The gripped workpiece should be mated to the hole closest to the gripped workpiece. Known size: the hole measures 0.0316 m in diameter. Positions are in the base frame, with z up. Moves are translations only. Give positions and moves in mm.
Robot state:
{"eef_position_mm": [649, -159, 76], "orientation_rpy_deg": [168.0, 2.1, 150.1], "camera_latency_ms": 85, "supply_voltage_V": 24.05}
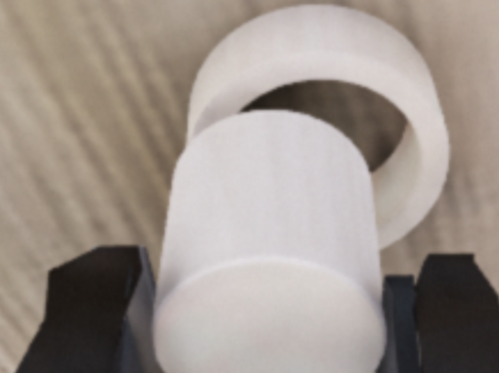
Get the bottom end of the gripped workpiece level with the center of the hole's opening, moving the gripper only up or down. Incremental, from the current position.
[0, 0, -9]
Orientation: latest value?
[168.0, 2.1, 150.1]
